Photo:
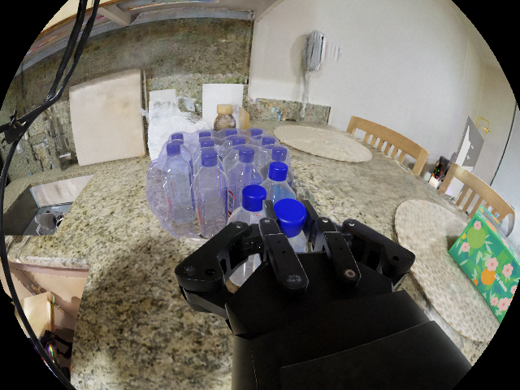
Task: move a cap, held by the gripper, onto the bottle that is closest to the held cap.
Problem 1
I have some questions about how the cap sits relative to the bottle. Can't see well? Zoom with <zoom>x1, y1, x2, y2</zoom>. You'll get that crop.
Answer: <zoom>240, 180, 340, 280</zoom>
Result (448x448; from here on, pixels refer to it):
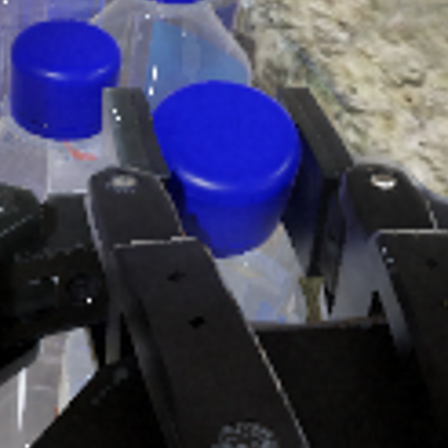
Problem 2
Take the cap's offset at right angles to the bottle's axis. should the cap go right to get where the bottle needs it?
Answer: yes
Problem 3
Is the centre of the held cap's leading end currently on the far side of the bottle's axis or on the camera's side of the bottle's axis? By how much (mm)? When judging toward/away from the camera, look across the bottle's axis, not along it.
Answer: Far side, 1 mm
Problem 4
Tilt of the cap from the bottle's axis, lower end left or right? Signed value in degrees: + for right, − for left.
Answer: 0
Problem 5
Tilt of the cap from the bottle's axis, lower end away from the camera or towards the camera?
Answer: Away
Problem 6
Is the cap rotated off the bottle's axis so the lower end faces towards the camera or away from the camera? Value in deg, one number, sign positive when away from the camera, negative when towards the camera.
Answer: 11
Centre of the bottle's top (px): x=252, y=239
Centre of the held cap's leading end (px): x=210, y=197
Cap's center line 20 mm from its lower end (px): x=225, y=131
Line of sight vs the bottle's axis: 46°
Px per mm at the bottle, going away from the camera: 3.4
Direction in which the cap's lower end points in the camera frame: [-0.03, 0.71, 0.71]
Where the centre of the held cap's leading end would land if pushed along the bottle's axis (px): x=204, y=223
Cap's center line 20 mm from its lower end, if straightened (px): x=229, y=117
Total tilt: 11°
